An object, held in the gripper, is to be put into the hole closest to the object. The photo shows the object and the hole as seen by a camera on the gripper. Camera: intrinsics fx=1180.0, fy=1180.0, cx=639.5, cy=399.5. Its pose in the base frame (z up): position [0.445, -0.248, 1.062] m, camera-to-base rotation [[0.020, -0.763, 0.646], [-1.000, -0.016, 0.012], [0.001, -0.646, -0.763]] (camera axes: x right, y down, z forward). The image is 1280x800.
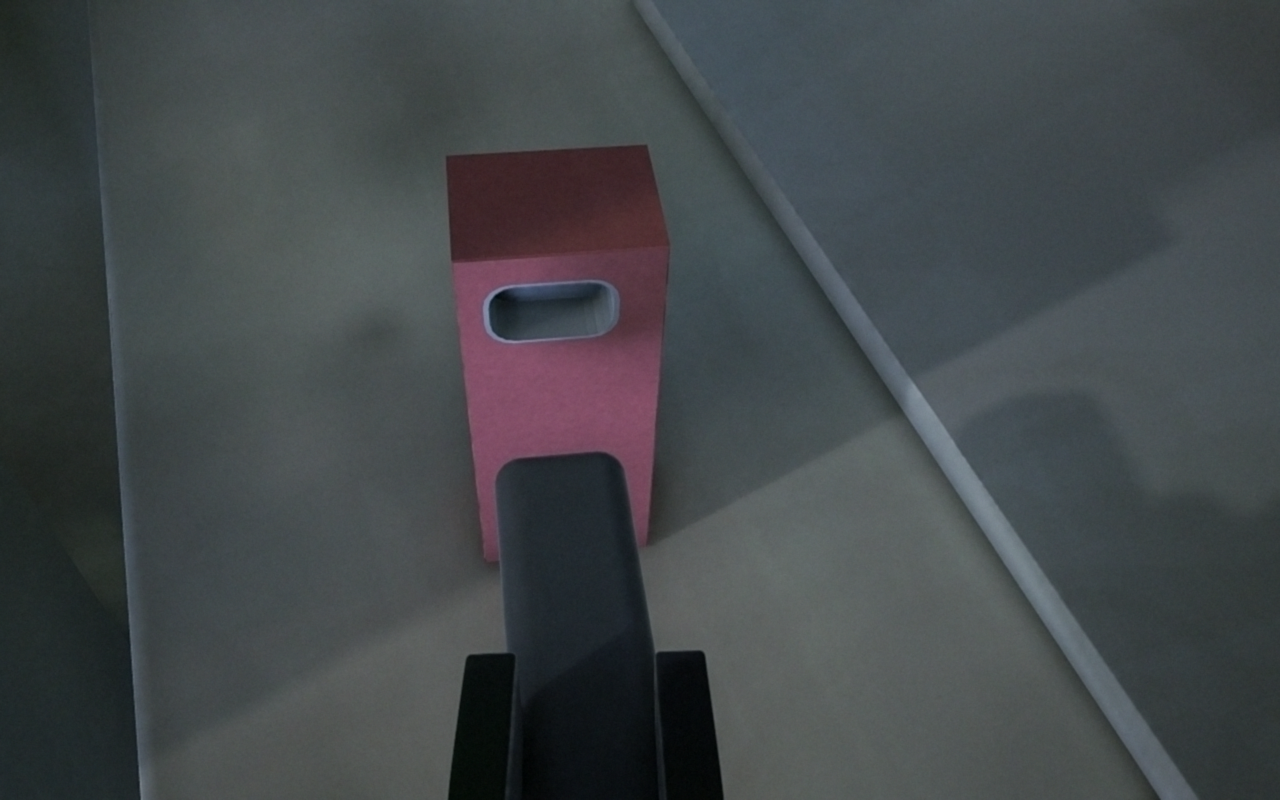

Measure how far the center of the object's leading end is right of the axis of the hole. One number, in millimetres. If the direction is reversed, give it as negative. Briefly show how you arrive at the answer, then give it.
Leading end at x=558, y=467, hole at x=552, y=312
Gap along the axis ≈ 33.2 mm
Pushed straight in, it lands at x=542, y=337
Its miss has a component of 12.2 px left
Scale that way ≈ 4.99 px/mm
Offset = 12.2 / 4.99 = 2.4 mm
Final answer: -2.4

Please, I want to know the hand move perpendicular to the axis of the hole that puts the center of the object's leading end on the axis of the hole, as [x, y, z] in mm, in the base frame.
[0.4, -2.2, 7.0]

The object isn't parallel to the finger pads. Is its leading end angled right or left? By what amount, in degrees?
6° left

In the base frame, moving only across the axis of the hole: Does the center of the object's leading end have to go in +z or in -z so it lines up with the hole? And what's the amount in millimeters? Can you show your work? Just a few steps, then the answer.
Move right ≈ 2.4 mm, along [0.16, -0.99, 0.03]
Move away from the camera ≈ -7.0 mm, along [0.00, -0.03, -1.00]
z: 2.4 × 0.03 + -7.0 × -1.0 = 7.1 mm
Final answer: 7.1 mm +z

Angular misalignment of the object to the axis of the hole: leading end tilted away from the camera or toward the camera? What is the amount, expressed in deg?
1° away

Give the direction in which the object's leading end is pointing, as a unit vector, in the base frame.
[0.99, 0.16, -0.01]

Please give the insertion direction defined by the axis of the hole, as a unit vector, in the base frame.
[0.99, 0.16, 0.00]

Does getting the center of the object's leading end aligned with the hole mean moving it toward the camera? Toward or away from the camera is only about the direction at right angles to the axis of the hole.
Yes

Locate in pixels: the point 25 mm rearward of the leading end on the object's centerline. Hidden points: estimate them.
x=571, y=581
